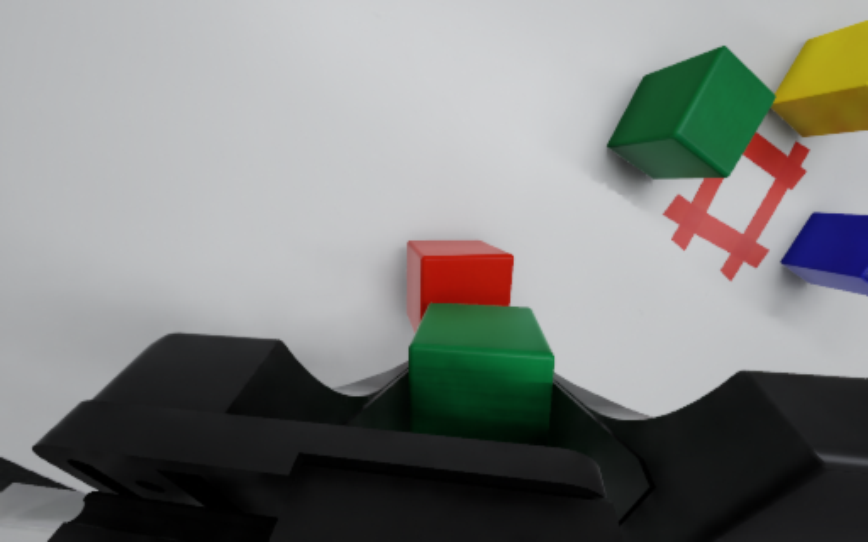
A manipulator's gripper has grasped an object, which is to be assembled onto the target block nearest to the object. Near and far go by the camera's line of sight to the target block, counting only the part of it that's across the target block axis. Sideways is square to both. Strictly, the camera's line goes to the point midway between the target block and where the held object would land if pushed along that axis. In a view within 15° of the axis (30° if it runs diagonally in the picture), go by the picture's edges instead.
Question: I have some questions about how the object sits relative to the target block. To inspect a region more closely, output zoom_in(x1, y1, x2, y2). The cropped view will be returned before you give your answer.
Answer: zoom_in(330, 230, 580, 480)
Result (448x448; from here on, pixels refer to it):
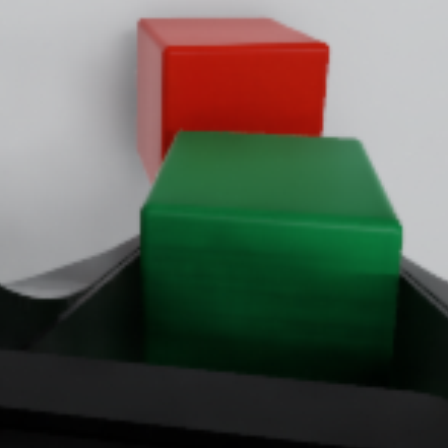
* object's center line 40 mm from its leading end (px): [264, 301]
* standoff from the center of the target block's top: 11.5 mm
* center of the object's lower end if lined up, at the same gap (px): [260, 145]

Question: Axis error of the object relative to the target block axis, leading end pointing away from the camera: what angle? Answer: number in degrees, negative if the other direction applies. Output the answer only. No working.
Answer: +15

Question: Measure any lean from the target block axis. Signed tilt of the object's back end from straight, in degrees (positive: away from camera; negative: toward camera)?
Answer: -15°

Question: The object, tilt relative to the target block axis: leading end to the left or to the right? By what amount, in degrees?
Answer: right, 15°

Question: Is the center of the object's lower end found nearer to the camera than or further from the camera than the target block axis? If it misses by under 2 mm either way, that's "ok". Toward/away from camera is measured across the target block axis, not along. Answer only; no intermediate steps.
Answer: further

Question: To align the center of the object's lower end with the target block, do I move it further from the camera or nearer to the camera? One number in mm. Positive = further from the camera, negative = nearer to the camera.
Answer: -18.3
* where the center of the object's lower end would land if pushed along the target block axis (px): [250, 197]

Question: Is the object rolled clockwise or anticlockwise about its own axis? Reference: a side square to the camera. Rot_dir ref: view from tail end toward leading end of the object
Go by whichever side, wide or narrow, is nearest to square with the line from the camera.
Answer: clockwise
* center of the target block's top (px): [246, 130]
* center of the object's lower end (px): [264, 216]
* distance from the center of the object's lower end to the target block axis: 21.6 mm
